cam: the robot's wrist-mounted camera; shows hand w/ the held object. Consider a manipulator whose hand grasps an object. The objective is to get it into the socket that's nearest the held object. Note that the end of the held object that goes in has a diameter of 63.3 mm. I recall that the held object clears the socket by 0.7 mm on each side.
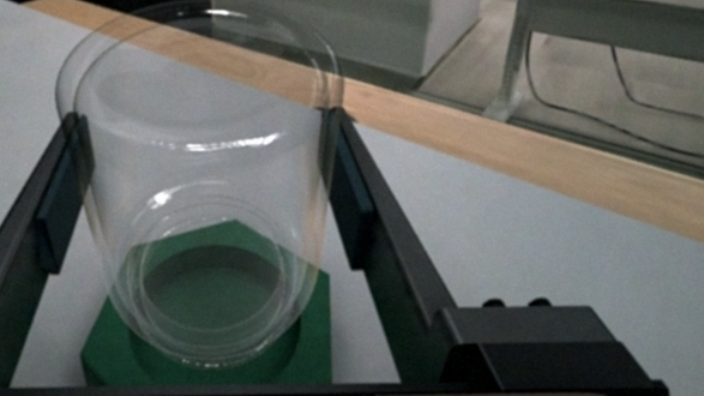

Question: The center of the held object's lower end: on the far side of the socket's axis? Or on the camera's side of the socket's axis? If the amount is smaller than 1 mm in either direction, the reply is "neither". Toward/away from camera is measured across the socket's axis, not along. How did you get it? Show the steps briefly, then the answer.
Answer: Bottom at [212, 282], socket at [213, 310]
Gap along the axis ≈ 8.9 mm
Pushed straight in, it lands at [213, 299]
Its miss has a component of 11.4 px away from the camera
Scale that way ≈ 2.31 px/mm
Offset = 11.4 / 2.31 = 4.9 mm
Answer: far side

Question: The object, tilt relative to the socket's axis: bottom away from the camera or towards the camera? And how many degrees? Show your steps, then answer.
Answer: If it were straight, the object would be seen about 41° from end-on
It's seen about 32° from end-on
Its rear end leans 41 - 32 = 9° towards the camera, so its bottom points away from the camera
Answer: 9 degrees away

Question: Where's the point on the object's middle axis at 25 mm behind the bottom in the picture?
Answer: [210, 240]

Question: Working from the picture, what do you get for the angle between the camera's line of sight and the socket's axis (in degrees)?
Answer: 38

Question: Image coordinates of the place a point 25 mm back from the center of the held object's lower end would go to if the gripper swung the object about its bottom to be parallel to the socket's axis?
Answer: [209, 231]

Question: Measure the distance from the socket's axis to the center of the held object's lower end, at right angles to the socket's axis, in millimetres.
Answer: 4.9
